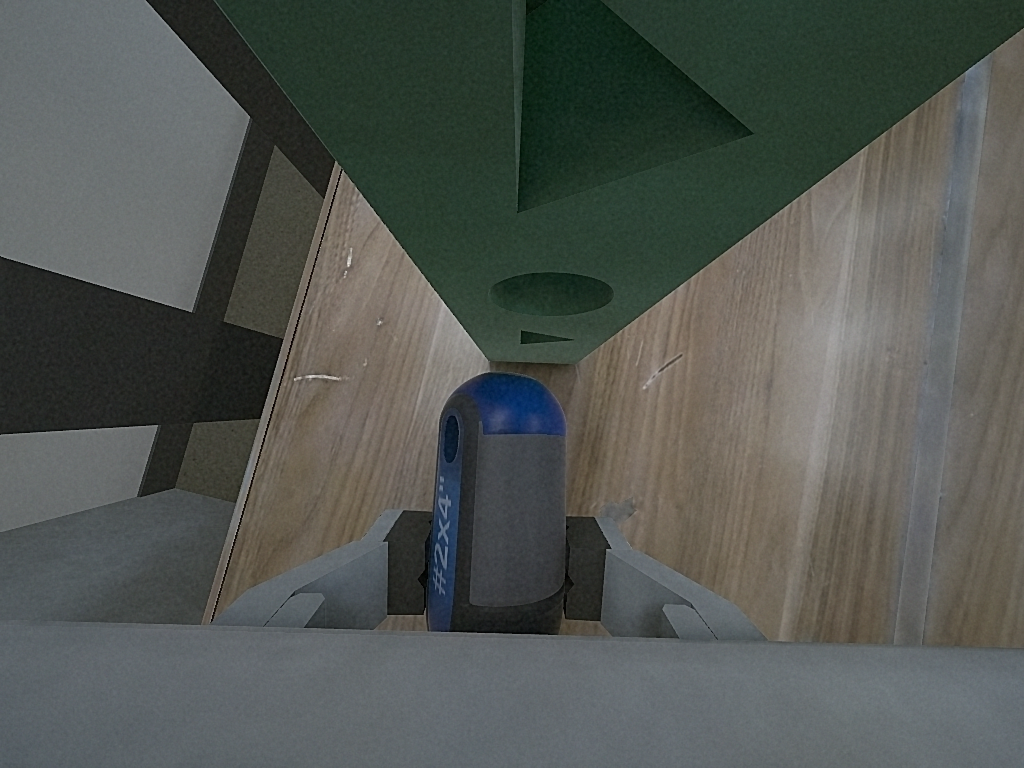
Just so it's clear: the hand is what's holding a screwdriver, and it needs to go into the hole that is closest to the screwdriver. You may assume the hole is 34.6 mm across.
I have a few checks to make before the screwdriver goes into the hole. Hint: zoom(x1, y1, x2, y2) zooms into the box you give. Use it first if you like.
zoom(290, 130, 780, 620)
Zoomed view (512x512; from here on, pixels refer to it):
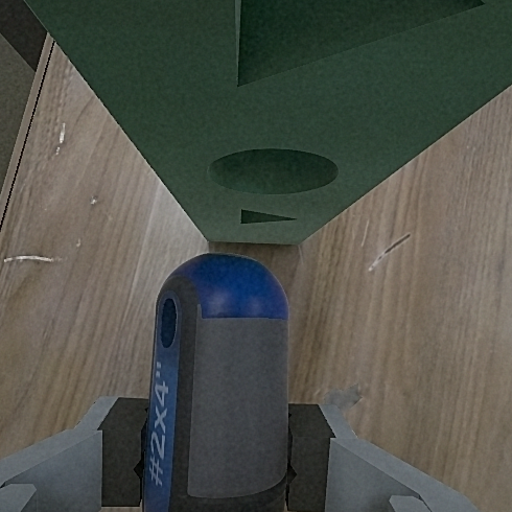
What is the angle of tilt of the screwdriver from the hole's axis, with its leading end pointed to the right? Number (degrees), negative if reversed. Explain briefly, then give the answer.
Leading end at [225, 256]
50 mm back along its center line: [216, 461]
If it were straight, that would be at [216, 450]
The difference has a component of 1.9 px to the right
At about 4.04 px/mm, that's 1.9 / 4.04 = 0.5 mm
Its tail end leans asin(0.5 / 50) = 1° that way, so its leading end points to the left
Answer: -1
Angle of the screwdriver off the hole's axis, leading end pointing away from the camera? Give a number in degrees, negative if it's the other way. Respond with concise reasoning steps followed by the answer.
If it were straight, the screwdriver would be seen about 85° from end-on
It's seen about 78° from end-on
Its tail end leans 85 - 78 = 7° nearer to the camera, so its leading end points further from the camera
Answer: 7
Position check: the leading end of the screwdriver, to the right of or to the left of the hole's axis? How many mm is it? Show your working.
Leading end at [225, 256], hole at [271, 175]
Gap along the axis ≈ 22.3 mm
Pushed straight in, it lands at [229, 174]
Its miss has a component of 42.3 px to the left
Scale that way ≈ 3.71 px/mm
Offset = 42.3 / 3.71 = 11.4 mm
Answer: left, 11.4 mm
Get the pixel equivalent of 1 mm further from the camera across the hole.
1.3
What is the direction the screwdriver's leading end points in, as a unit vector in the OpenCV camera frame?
[0.04, -0.98, 0.18]
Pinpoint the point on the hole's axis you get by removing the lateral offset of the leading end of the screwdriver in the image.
[268, 258]
